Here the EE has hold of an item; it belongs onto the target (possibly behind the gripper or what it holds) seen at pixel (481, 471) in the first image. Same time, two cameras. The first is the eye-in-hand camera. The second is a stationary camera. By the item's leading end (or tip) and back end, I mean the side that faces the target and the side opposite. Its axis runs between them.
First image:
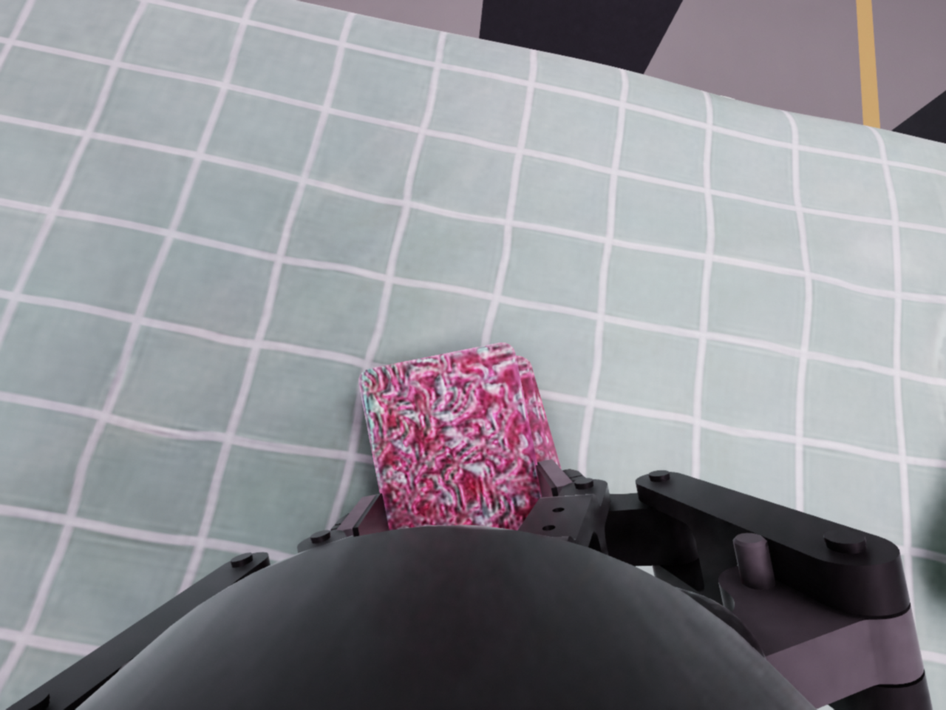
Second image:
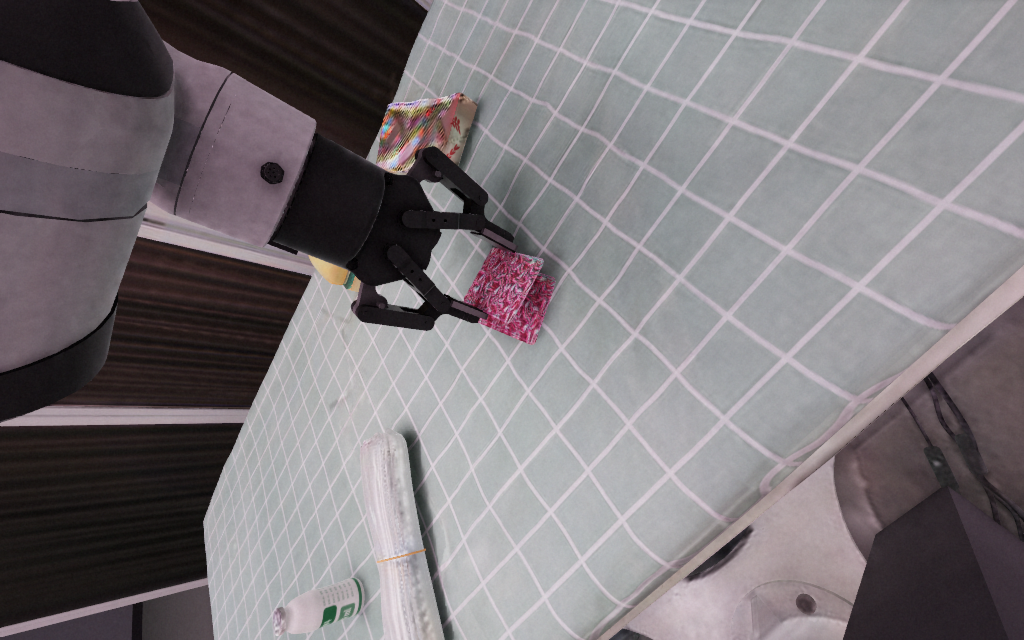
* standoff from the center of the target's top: 19.4 mm
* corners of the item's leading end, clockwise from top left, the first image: x=413, y=359, x=512, y=339, x=561, y=586, x=460, y=599

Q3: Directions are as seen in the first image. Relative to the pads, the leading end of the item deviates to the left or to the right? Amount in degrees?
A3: Can't tell exactly from this view: somewhere between 14° left and 25° right. I'd look again from closer, or from another side.

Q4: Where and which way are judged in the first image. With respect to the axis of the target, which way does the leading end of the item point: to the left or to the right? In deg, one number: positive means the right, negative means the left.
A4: 12
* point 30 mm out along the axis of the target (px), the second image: x=485, y=290
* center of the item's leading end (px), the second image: x=494, y=293
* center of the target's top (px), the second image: x=510, y=297
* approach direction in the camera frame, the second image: [0.68, 0.15, 0.72]
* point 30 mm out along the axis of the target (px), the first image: x=490, y=472
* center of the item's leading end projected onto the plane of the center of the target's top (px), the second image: x=510, y=297
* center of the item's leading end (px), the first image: x=486, y=471

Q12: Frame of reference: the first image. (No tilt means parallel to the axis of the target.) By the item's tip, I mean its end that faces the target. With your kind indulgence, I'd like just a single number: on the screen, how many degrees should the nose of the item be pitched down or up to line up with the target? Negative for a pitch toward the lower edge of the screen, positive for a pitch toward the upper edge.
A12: -15°

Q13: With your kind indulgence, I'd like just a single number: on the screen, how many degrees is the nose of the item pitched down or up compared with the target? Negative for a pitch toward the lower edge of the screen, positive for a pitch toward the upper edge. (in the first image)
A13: +15°
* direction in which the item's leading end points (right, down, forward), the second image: [0.70, 0.44, 0.57]
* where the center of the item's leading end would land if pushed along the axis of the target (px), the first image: x=480, y=470
